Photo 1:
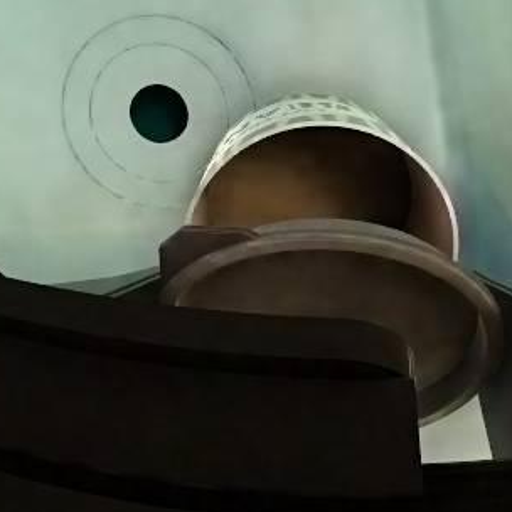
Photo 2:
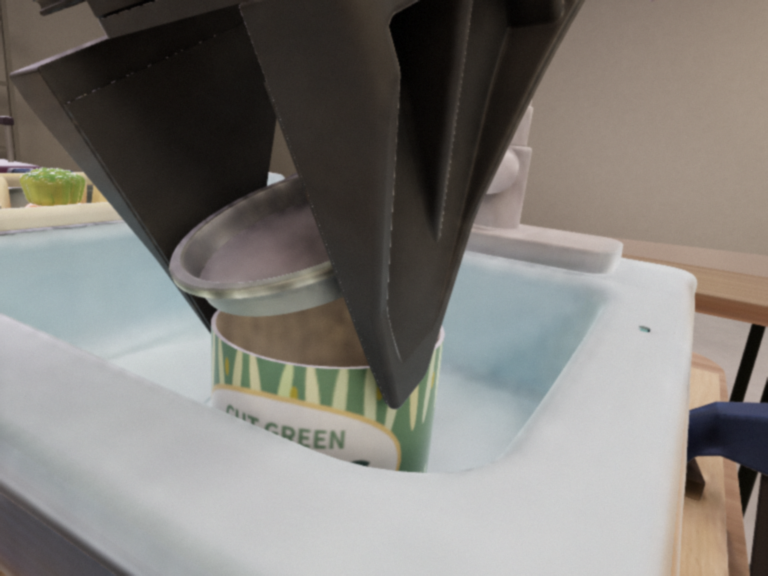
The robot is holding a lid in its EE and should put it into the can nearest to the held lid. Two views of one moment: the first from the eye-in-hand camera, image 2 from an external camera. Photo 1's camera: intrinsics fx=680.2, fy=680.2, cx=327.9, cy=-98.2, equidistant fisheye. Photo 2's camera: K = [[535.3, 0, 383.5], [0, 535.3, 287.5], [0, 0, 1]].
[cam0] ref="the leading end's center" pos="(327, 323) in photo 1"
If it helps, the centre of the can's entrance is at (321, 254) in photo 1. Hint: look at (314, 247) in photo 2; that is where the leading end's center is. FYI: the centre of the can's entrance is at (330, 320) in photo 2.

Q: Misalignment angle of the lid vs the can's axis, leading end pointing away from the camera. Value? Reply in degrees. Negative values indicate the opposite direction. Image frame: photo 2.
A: 14
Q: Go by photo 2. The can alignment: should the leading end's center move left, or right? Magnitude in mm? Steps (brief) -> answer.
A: Leading end at (314, 247), can at (330, 320)
Gap along the axis ≈ 20.9 mm
Pushed straight in, it lands at (310, 326)
Its miss has a component of 20.4 px left
Scale that way ≈ 3.8 px/mm
Offset = 20.4 / 3.8 = 5.4 mm
Answer: Right, 5.4 mm
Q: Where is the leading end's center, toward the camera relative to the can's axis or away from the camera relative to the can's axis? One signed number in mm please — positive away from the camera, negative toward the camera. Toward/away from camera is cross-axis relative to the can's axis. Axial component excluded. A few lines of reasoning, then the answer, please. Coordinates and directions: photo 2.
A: Photo 2: leading end at (314, 247), can at (330, 320)
Photo 1: leading end at (327, 323), can at (321, 254)
Let g be the gap along the axis, d the offset away from photo 2's camera, and s the offset to the right in photo 2
s ≈ -5.4 mm
In photo 2 it looks 17.9 mm out along the axis: 0.94 g + 0.34 d + 0.01 s = 17.9
In photo 1 it looks 14.1 mm out along the axis: 0.34 g - 0.78 d - 0.52 s = 14.1
Solving: g = 21.0 mm, d = -5.3 mm
Answer: -5.3
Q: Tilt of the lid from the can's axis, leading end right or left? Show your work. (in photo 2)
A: Leading end at (314, 247)
10 mm back along its center line: (300, 211)
If it were straight, that would be at (316, 207)
The difference has a component of 15.1 px left
At about 4.18 px/mm, that's 15.1 / 4.18 = 3.6 mm
Its tail end leans asin(3.6 / 10) = 21° that way, so its leading end points right
Answer: Right
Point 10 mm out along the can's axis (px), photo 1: (325, 269)
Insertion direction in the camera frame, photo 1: [-0.07, 0.17, 0.98]
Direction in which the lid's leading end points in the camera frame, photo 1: [0.04, -0.25, 0.97]
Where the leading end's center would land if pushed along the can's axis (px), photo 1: (320, 284)
